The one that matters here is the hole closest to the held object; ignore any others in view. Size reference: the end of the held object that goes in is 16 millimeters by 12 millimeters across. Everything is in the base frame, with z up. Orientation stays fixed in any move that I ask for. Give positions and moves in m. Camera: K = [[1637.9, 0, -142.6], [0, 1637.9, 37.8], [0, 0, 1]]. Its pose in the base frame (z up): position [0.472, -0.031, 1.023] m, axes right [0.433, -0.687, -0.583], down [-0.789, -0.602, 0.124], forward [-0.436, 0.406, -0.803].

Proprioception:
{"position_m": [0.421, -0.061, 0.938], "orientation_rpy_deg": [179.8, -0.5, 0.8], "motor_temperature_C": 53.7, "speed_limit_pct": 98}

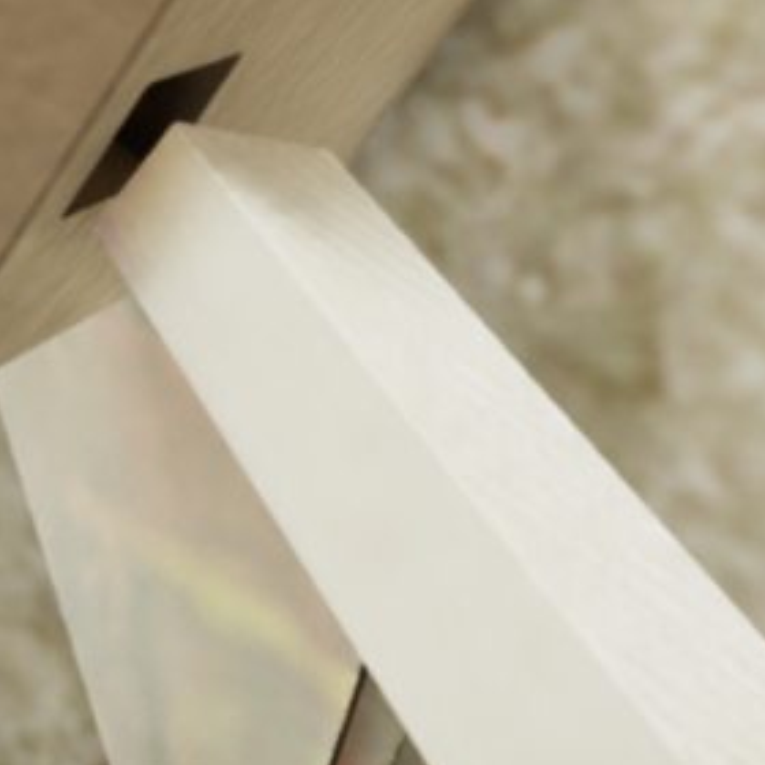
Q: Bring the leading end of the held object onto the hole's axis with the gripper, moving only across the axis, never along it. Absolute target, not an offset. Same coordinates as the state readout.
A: [0.421, -0.061, 0.938]
